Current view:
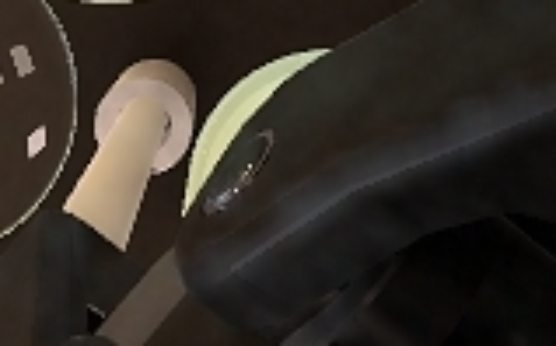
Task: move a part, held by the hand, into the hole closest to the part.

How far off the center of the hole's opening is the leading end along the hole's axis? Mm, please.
Can't tell exactly from nearly end-on: about 0 to 12 mm. A side view would settle it.
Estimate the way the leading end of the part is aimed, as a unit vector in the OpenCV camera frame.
[0.02, -0.01, 1.00]
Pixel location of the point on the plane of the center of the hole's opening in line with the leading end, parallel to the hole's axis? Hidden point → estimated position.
(145, 116)
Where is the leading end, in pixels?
(144, 118)
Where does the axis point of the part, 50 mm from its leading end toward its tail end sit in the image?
(128, 154)
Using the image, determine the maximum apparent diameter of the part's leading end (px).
46 px
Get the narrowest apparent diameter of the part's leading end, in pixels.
45 px
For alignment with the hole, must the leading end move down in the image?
Yes
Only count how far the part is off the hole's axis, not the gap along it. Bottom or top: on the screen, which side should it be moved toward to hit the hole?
bottom
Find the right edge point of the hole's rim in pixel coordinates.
(171, 126)
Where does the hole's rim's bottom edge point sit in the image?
(143, 154)
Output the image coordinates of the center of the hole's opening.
(143, 126)
